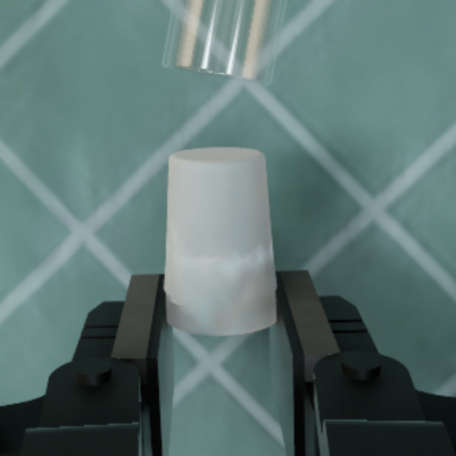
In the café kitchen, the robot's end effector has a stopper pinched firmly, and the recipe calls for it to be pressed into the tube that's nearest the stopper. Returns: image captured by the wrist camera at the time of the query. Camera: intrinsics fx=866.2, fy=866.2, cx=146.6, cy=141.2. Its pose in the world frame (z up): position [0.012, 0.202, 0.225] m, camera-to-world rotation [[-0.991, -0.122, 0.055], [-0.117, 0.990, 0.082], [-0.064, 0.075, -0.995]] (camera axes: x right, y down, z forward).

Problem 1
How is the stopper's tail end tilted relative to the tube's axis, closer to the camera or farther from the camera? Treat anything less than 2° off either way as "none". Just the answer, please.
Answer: farther
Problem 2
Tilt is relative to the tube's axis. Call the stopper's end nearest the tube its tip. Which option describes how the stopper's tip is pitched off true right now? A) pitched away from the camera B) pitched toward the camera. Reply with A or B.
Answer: B
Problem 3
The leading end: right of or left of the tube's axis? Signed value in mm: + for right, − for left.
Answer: +2.6
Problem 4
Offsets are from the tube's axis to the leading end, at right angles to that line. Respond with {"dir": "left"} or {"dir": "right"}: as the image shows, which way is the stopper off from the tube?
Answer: {"dir": "right"}
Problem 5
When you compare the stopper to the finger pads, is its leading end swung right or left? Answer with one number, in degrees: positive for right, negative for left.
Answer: +0.5
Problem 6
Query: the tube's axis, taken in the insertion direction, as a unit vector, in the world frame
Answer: [-0.06, -1.00, 0.00]
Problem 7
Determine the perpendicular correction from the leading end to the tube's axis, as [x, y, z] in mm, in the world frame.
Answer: [2.3, -0.1, -12.5]
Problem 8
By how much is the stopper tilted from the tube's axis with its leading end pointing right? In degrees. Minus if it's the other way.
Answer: -12.0
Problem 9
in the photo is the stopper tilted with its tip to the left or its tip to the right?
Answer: left
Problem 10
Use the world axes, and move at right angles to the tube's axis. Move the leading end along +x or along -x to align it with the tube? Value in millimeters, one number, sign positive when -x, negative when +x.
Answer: -2.3
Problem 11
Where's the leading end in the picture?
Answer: (216, 153)
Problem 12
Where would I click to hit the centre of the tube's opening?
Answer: (216, 75)
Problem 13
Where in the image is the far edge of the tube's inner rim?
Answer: (216, 75)
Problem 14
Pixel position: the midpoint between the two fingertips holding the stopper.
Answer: (221, 339)
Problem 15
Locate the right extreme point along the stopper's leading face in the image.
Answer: (265, 152)
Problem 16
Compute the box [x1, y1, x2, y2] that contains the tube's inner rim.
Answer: [166, 66, 266, 84]
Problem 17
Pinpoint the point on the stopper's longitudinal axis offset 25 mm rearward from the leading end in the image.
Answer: (220, 299)
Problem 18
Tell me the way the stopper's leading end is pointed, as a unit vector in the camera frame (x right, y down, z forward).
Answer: [-0.04, -0.99, -0.13]
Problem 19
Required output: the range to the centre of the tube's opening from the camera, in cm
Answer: 15.6 cm
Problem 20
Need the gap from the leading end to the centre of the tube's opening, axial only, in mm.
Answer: 12.7 mm
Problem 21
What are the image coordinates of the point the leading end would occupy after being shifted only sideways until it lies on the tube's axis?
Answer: (203, 144)
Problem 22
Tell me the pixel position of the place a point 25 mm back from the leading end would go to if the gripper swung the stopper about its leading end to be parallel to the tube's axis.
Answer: (189, 299)
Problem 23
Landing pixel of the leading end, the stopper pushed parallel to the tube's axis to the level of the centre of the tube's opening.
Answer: (230, 77)
